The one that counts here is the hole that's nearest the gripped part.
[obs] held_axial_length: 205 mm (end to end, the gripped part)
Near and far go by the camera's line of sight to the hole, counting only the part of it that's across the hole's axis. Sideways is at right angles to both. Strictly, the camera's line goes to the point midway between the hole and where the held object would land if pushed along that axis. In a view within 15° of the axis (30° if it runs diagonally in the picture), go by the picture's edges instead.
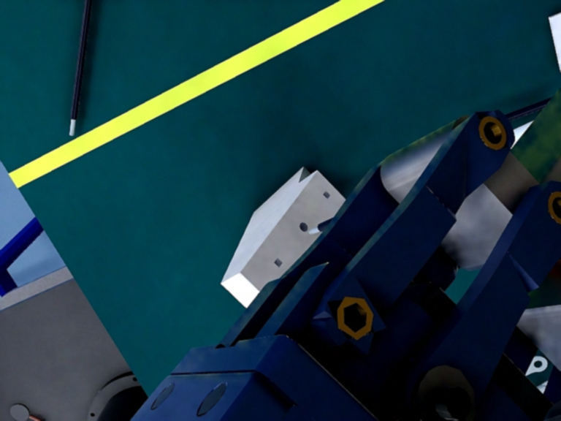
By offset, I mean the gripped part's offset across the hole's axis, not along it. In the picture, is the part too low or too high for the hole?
It's too low in the picture.
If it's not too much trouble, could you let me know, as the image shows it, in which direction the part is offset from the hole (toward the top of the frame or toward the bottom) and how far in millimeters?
Toward the bottom of the frame, 4 mm
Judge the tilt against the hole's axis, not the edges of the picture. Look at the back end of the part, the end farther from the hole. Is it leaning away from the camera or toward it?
Toward it
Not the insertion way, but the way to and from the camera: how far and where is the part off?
6 mm too close to the camera
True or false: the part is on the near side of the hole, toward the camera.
True
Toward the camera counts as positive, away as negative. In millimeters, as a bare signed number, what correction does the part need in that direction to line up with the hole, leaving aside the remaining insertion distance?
-6
